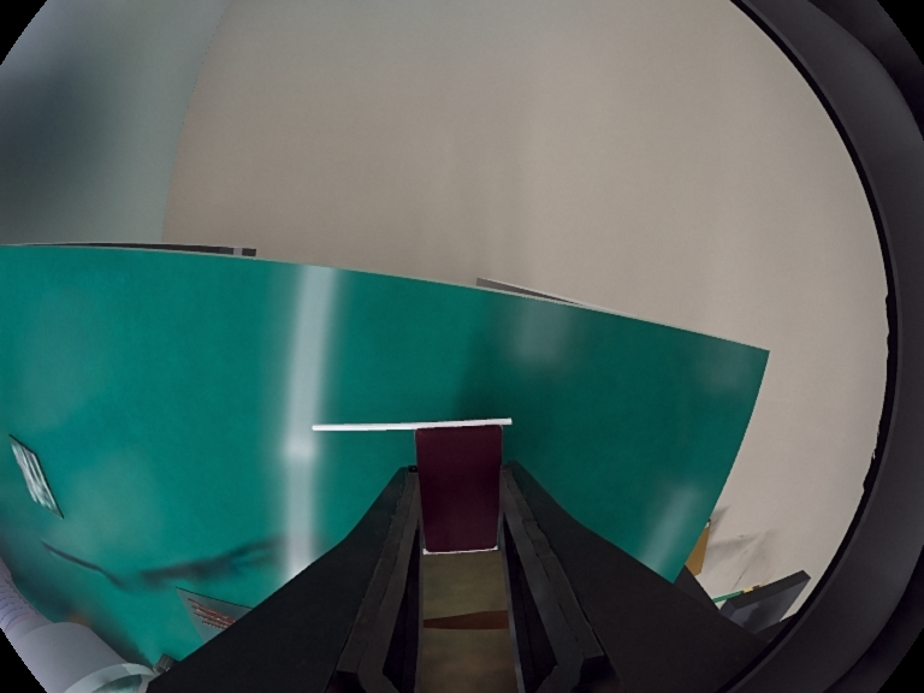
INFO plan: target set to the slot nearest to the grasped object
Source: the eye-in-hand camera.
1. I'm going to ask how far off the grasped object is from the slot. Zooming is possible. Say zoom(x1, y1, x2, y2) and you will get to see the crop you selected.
zoom(210, 300, 590, 680)
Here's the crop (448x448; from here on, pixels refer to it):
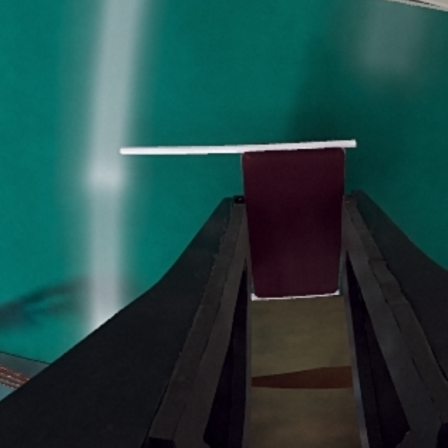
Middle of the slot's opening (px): (318, 378)
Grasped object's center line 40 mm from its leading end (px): (238, 161)

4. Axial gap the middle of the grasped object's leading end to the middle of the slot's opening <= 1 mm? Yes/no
No
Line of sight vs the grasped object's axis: 47 degrees

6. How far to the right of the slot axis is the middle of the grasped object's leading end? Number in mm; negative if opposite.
-19.0

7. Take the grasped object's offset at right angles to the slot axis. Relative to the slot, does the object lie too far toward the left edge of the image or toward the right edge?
It lies too far toward the left edge.
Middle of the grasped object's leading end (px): (250, 298)

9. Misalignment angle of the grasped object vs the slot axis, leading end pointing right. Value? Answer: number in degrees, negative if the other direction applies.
+4

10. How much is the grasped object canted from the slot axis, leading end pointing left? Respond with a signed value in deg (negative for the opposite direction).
-4
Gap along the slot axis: 27.5 mm

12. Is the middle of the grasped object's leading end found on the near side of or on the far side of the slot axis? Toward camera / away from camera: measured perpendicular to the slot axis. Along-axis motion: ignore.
Far side

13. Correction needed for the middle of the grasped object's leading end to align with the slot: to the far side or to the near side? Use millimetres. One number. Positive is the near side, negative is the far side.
+5.1
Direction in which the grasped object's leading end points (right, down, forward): [0.02, 0.98, 0.20]
